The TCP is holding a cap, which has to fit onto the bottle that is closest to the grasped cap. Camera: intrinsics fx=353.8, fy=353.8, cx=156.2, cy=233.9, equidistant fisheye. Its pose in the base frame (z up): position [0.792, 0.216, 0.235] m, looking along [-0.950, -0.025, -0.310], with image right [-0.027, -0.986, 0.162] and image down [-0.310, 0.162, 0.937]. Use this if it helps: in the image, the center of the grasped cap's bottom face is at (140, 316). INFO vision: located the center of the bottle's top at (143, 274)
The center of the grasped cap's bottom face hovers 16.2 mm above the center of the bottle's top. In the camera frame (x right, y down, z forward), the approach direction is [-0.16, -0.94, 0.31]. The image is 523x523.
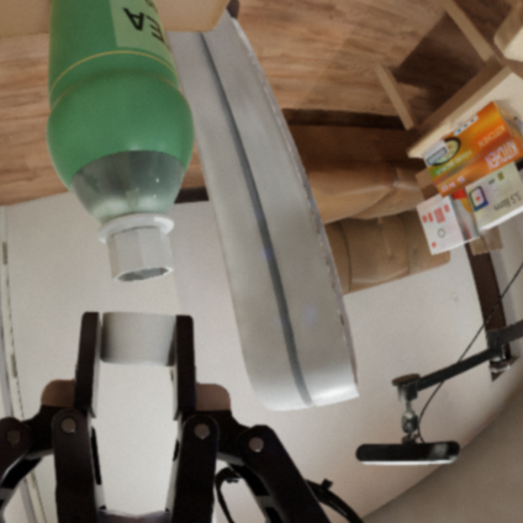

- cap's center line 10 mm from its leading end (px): (139, 341)
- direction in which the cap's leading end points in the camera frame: [0.04, -0.94, 0.33]
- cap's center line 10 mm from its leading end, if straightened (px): (144, 341)
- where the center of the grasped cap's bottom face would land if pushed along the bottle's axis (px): (134, 277)

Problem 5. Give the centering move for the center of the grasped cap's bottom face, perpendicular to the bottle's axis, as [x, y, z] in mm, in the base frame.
[1.6, -3.7, 0.0]

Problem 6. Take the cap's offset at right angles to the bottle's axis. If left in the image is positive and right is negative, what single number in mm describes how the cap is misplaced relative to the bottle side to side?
+4 mm

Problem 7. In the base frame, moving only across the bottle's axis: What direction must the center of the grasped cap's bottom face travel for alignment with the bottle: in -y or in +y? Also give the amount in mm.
4 mm -y

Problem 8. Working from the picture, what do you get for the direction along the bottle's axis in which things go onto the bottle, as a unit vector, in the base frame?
[0.00, 0.00, -1.00]

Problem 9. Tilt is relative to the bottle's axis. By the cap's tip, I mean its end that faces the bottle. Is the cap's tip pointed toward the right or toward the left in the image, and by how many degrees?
Toward the right, 12°

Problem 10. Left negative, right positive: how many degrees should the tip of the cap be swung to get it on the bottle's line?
-12°

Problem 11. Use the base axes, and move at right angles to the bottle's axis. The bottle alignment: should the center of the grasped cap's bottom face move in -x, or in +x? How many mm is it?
Unclear from this view: somewhere between 6 mm -x and 4 mm +x. I'd look again from closer, or from another side.

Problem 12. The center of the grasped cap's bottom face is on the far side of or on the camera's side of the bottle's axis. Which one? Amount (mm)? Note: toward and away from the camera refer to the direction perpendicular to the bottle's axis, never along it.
Unclear from this view: probably between 1 mm to the camera's side and 9 mm to the far side. A closer look or another angle would help.
